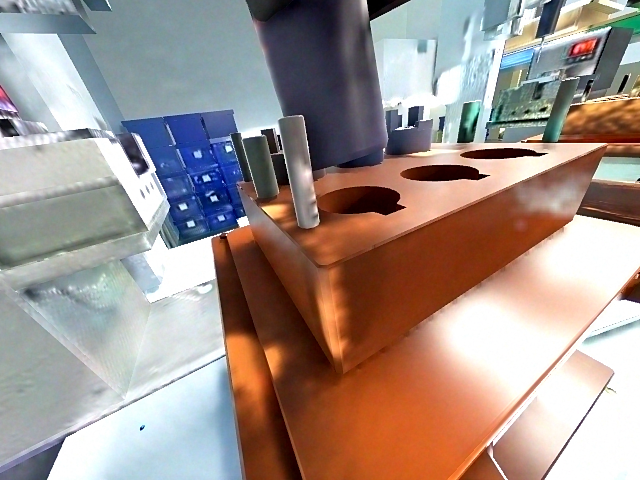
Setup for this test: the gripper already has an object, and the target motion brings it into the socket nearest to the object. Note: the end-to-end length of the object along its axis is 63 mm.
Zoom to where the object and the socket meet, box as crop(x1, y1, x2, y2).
crop(160, 0, 500, 340)
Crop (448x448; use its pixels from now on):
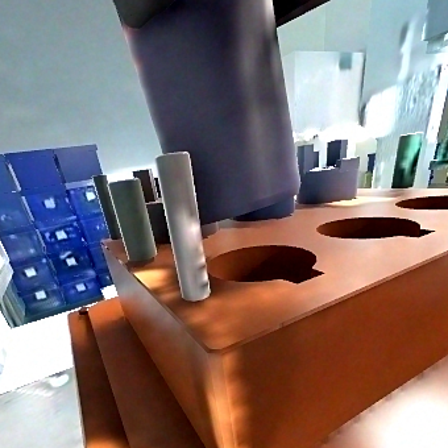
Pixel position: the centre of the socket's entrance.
(264, 262)
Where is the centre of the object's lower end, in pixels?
(241, 209)
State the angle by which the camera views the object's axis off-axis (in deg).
86
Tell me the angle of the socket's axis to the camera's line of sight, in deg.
71
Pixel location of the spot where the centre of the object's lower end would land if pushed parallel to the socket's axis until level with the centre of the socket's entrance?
(245, 260)
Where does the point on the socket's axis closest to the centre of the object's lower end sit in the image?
(261, 209)
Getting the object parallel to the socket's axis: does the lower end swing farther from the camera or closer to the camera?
farther
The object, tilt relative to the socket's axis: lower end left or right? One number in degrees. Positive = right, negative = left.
9
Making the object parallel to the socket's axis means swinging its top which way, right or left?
right
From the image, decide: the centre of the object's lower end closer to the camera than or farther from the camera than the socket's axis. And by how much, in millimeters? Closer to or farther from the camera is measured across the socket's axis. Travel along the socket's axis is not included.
3.0 mm farther
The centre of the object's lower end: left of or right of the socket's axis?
left
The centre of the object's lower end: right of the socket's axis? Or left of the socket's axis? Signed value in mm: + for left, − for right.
4.8
